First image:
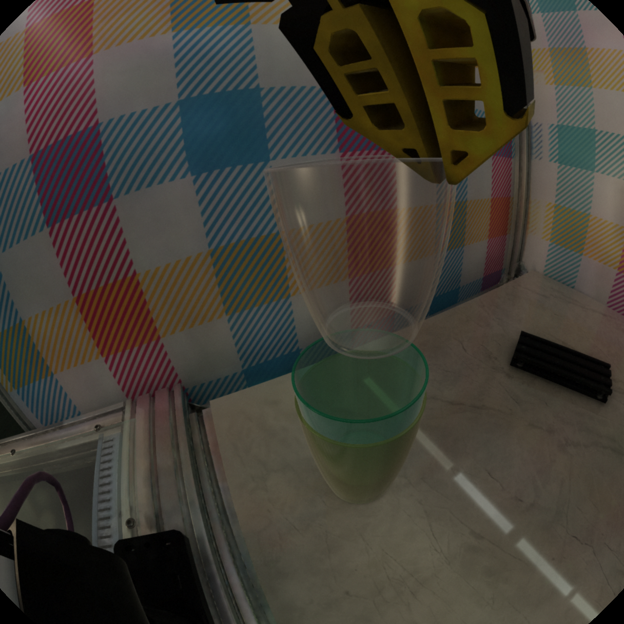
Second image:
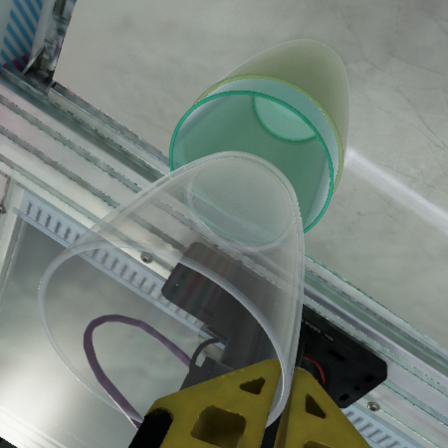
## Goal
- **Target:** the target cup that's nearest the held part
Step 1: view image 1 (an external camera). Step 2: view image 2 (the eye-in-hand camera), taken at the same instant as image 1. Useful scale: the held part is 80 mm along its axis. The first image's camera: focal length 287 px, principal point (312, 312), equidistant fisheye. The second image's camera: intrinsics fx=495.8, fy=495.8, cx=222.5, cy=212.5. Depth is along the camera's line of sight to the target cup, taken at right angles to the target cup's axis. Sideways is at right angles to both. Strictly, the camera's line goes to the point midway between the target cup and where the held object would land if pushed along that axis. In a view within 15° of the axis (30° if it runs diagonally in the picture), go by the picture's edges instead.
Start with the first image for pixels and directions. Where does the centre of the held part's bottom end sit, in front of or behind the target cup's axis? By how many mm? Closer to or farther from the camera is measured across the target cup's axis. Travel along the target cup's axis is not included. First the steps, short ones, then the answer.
The first image: leading end at (369, 328), target cup at (359, 367)
The second image: leading end at (240, 203), target cup at (247, 174)
Let g be the gap along the axis, d the offset away from the first image's camera, and s the offset to the right in the first image
s ≈ 5.5 mm
In the first image it looks 19.1 mm out along the axis: 0.74 g + 0.67 d - 0.02 s = 19.1
In the second image it looks 11.3 mm out along the axis: 0.54 g - 0.48 d - 0.69 s = 11.3
Solving: g = 27.0 mm, d = -1.1 mm
Final answer: in front, 1.1 mm
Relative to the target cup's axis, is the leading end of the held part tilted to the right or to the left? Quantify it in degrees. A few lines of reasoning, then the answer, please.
Leading end at (369, 328)
50 mm back along its center line: (365, 229)
If it were straight, that would be at (366, 229)
The difference has a component of 0.7 px to the left
At about 2.38 px/mm, that's 0.7 / 2.38 = 0.3 mm
Its tail end leans asin(0.3 / 50) = 0° that way
Final answer: 0°
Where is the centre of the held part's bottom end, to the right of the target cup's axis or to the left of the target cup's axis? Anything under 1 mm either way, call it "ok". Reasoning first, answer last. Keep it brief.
Leading end at (369, 328), target cup at (359, 367)
Gap along the axis ≈ 27.0 mm
Pushed straight in, it lands at (369, 368)
Its miss has a component of 9.8 px to the right
Scale that way ≈ 1.8 px/mm
Offset = 9.8 / 1.8 = 5.4 mm
Final answer: right
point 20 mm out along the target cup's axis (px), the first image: (359, 338)
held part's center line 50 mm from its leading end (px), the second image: (195, 283)
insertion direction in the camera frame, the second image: [0.32, -0.52, 0.79]
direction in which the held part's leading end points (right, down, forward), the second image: [0.32, -0.53, 0.78]
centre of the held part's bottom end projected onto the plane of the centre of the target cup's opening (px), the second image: (258, 173)
